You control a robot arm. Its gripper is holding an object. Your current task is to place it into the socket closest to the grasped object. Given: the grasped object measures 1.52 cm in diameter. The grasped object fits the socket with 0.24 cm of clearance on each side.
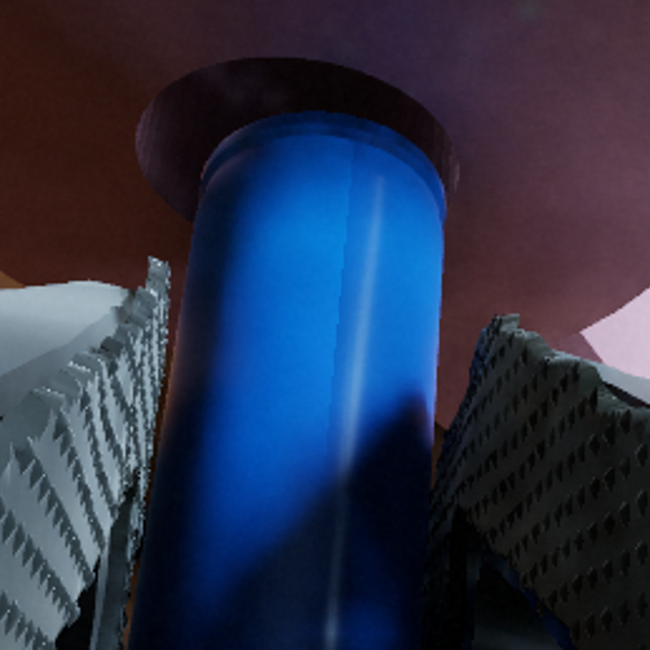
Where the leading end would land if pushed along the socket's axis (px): x=325, y=176
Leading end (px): x=323, y=195
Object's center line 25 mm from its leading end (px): x=284, y=565
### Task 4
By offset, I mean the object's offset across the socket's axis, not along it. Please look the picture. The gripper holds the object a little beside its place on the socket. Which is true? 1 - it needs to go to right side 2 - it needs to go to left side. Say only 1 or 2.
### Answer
2
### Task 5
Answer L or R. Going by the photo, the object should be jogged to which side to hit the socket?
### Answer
L
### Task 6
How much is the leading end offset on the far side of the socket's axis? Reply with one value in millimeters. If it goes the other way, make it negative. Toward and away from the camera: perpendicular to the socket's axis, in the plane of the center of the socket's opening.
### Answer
0.7
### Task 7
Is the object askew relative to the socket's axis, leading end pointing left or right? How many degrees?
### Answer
Left, 1 deg
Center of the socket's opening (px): x=297, y=165
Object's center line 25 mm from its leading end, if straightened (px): x=272, y=581
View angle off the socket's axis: 53 deg
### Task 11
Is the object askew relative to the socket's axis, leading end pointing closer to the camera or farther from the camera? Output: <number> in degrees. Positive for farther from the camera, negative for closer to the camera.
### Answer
5
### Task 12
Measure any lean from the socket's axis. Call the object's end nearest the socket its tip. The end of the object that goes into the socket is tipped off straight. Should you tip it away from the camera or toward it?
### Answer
toward
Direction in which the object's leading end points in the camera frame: [0.04, -0.74, 0.68]
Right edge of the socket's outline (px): x=456, y=187
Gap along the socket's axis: 1.5 mm
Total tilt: 5 deg
